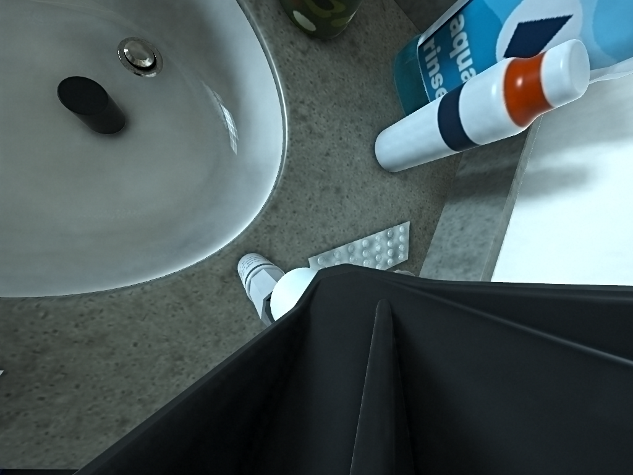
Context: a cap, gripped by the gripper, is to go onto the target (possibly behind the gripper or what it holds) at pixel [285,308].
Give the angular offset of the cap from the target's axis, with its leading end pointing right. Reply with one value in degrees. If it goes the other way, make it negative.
-5.9
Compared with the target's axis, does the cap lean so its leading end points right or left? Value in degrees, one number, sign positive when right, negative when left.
-5.9
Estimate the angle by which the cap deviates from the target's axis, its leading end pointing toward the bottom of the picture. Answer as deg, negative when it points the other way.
-3.0
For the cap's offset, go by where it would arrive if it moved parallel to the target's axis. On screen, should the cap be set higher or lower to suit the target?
lower
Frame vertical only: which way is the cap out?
Toward the top
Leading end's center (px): (299,297)
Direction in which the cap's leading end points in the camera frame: [-0.49, -0.10, 0.86]
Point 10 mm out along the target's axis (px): (292,316)
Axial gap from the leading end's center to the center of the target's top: 4 mm
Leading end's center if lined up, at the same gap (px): (288,311)
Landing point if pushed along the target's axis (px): (296,294)
